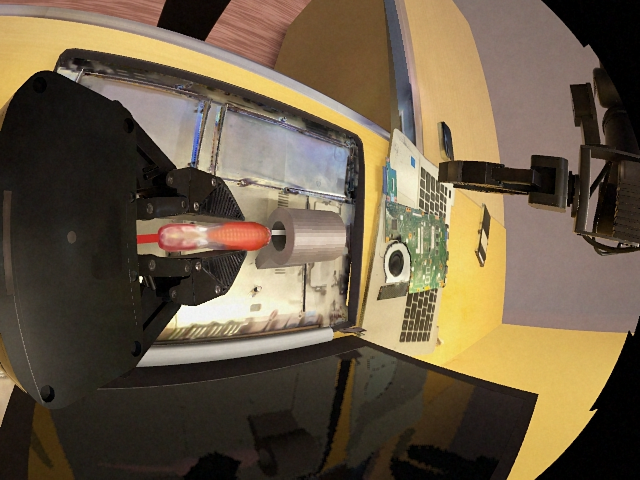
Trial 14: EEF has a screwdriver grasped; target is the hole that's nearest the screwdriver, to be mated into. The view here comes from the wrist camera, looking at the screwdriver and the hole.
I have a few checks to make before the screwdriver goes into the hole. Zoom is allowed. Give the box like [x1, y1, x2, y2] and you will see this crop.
[160, 150, 300, 290]
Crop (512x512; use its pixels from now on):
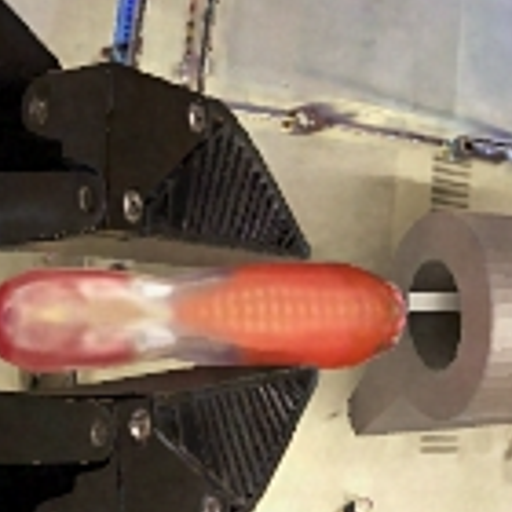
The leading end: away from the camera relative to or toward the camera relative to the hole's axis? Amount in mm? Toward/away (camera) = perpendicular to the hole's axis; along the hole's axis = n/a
Away, 8.0 mm
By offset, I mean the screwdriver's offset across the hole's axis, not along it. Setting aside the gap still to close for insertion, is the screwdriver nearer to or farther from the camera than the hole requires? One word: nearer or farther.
farther
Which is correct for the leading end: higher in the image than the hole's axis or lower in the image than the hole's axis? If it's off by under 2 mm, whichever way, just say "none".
none
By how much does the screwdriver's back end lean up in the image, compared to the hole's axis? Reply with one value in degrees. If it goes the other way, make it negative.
-0.7
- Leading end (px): [394, 313]
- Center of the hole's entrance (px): [433, 315]
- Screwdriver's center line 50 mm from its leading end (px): [182, 318]
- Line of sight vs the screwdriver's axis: 60.9°
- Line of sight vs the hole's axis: 58.7°
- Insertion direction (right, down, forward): [0.77, -0.02, 0.64]
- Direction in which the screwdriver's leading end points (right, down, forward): [0.77, -0.03, 0.64]
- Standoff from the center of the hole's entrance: 5.5 mm
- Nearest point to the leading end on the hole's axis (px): [412, 315]
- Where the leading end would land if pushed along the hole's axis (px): [415, 313]
